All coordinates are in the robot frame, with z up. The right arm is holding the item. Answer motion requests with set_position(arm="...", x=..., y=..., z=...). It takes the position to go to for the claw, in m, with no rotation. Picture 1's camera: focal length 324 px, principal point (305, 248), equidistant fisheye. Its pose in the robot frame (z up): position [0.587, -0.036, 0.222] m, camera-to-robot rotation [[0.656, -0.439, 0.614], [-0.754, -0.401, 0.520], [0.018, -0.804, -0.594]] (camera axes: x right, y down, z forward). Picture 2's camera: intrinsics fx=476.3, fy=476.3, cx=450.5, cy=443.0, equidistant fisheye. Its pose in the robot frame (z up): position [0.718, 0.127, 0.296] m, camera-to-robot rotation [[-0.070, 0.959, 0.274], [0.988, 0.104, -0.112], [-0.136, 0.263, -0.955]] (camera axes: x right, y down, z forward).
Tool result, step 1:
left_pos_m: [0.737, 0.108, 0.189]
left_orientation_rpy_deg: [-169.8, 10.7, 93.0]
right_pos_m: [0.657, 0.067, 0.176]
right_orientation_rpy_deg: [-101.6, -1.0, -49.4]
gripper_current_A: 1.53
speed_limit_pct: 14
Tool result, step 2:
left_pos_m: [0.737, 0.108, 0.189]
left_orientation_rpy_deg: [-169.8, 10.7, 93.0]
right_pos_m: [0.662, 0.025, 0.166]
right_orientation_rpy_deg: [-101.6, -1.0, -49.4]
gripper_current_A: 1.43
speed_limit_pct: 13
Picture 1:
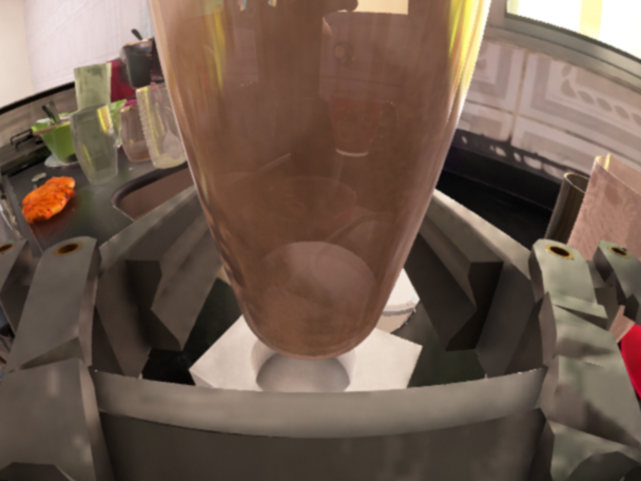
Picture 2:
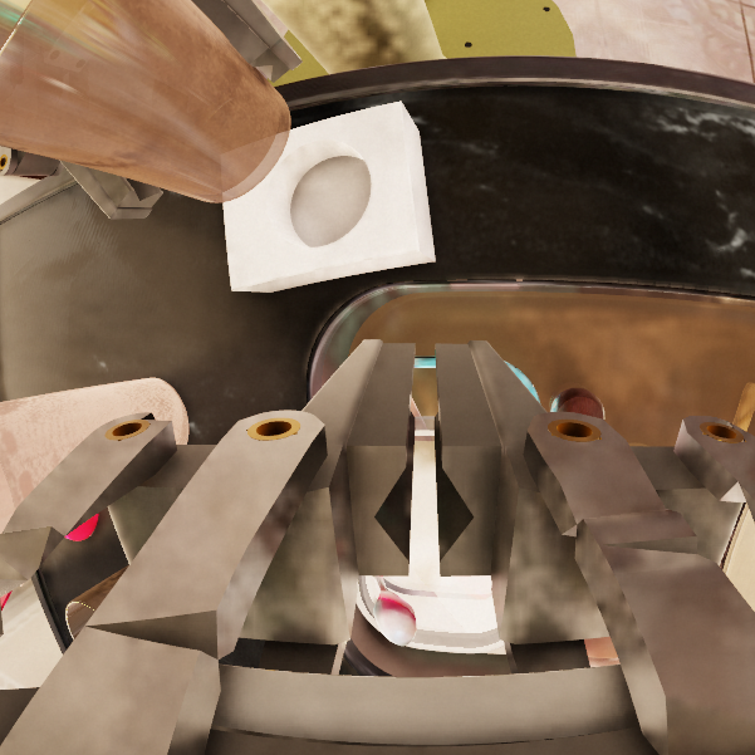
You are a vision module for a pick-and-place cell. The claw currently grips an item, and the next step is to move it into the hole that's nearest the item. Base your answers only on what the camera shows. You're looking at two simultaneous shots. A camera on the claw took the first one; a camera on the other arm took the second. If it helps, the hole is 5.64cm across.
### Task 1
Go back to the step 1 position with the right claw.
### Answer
set_position(arm="right", x=0.657, y=0.067, z=0.176)
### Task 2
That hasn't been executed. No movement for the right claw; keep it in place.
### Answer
set_position(arm="right", x=0.662, y=0.025, z=0.166)
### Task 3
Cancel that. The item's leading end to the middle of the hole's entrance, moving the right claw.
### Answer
set_position(arm="right", x=0.670, y=0.035, z=0.108)
